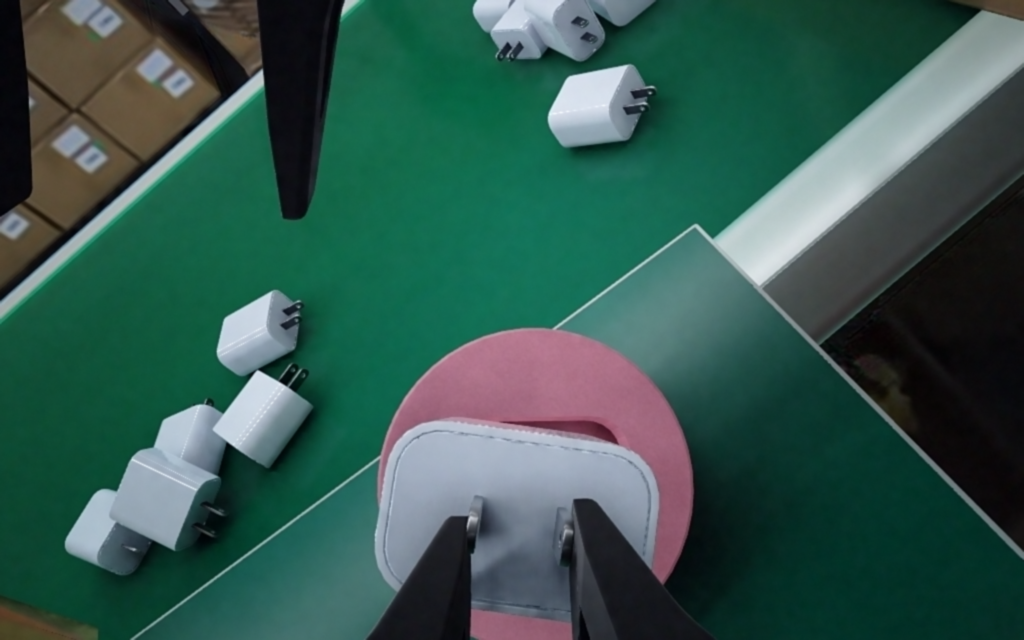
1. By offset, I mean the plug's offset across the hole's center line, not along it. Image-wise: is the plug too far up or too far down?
Too far down
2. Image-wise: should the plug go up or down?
Up
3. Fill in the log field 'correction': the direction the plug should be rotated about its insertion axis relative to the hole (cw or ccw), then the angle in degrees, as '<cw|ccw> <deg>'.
ccw 9
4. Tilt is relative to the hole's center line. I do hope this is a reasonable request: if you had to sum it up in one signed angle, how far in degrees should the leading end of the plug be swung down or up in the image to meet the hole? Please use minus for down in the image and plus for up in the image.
-5°
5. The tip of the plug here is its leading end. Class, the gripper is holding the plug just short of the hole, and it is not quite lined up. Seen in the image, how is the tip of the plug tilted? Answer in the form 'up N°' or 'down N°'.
up 5°
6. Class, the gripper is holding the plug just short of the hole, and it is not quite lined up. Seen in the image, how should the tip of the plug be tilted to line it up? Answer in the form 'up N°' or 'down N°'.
down 5°
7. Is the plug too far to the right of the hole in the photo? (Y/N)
N
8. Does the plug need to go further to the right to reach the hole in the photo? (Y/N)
Y
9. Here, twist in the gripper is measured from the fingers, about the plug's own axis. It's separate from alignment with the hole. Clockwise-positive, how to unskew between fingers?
-8°
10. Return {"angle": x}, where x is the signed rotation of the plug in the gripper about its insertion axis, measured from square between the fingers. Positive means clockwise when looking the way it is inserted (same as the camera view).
{"angle": 8}
